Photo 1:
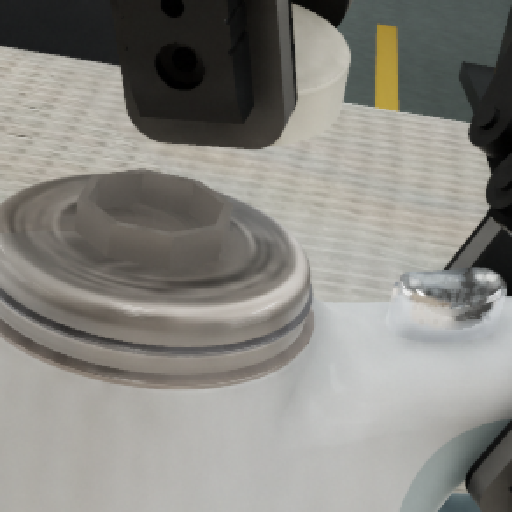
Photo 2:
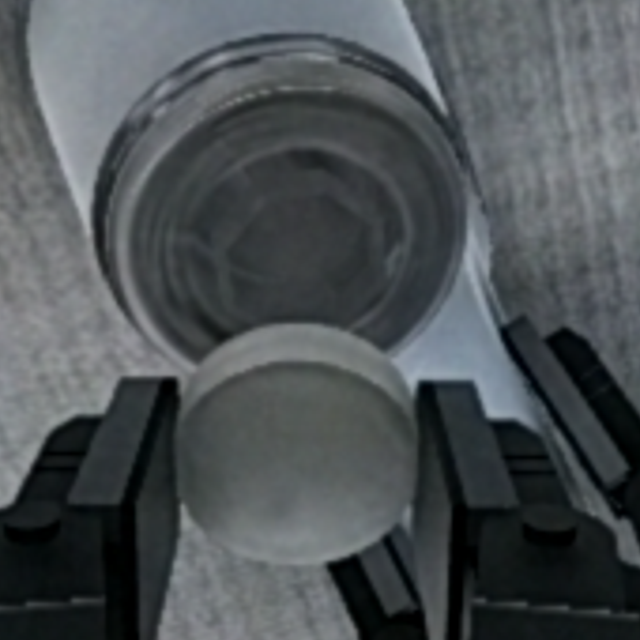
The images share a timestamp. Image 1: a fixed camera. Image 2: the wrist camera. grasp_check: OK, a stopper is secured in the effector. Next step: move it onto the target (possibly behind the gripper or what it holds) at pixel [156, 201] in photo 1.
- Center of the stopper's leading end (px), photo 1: (239, 90)
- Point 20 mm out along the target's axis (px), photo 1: (173, 79)
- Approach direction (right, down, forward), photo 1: [-0.17, 0.84, 0.52]
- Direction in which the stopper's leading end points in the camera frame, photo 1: [-0.13, 0.74, 0.66]
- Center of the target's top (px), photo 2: (303, 265)
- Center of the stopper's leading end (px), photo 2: (297, 428)
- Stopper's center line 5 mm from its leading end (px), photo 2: (296, 451)
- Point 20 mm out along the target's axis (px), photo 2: (330, 338)
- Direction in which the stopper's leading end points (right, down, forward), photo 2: [-0.03, -0.42, 0.91]
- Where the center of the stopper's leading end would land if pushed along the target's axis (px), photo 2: (271, 338)
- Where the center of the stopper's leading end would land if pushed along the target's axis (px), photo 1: (216, 229)
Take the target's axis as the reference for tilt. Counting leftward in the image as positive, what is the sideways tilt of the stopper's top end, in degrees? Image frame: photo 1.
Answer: 2°
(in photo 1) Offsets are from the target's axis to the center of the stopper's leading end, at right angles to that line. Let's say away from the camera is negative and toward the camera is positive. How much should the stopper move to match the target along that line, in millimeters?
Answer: -6.9 mm
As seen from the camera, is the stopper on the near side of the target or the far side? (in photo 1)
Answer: near
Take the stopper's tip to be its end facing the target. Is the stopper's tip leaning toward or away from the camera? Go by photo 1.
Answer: It's leaning away from the camera.
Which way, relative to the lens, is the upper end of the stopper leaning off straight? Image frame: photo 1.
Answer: Toward the lens
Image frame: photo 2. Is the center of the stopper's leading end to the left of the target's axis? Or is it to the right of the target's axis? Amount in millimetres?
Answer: Left, 7.4 mm
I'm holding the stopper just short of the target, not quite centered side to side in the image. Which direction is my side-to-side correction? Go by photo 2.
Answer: Rightward.
